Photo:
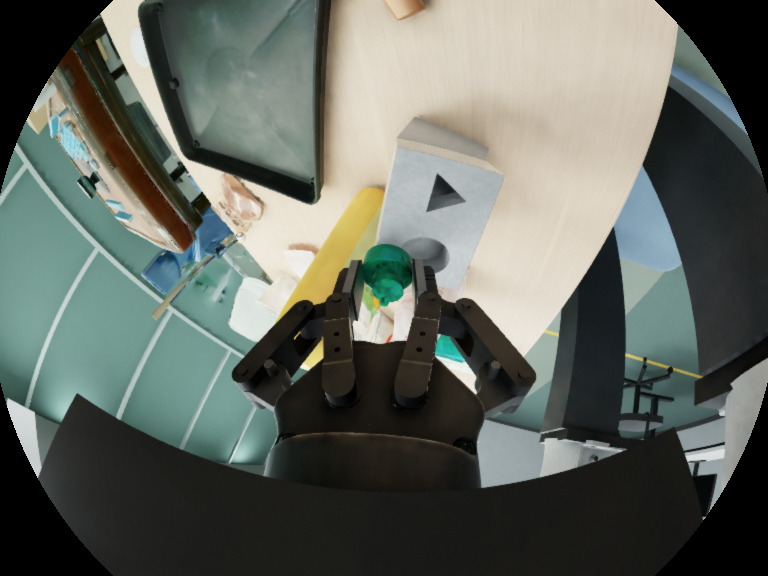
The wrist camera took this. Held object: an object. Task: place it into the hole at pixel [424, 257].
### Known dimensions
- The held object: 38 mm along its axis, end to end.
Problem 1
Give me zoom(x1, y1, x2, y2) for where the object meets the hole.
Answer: zoom(270, 130, 500, 360)
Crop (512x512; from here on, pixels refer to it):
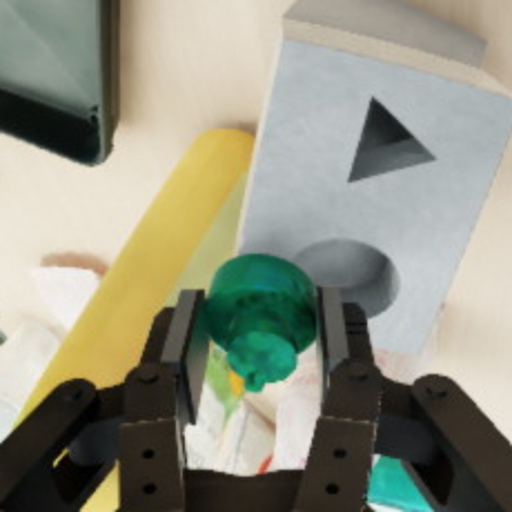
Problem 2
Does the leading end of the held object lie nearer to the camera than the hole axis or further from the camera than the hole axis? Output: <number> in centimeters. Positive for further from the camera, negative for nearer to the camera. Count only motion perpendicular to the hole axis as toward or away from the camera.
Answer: -0.35
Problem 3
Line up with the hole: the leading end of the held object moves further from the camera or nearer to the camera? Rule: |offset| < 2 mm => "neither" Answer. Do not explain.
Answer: Further
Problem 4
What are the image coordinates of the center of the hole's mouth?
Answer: (343,282)
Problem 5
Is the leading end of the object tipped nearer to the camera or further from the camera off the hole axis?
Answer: Further
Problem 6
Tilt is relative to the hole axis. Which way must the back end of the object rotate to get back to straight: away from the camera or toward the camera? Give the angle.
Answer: Away from the camera, 4°
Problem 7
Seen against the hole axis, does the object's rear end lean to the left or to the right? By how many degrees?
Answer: Right, 1°
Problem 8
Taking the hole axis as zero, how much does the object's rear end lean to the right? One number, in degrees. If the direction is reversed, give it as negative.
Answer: +1
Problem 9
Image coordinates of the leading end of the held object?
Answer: (263,294)
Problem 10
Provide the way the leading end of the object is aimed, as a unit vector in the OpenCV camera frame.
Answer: [0.02, -0.57, 0.82]
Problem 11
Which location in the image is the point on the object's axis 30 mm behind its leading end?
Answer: (262,346)
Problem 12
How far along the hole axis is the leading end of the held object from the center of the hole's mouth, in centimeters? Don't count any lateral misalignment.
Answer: 0.88 cm
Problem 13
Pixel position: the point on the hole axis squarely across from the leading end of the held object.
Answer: (346,297)
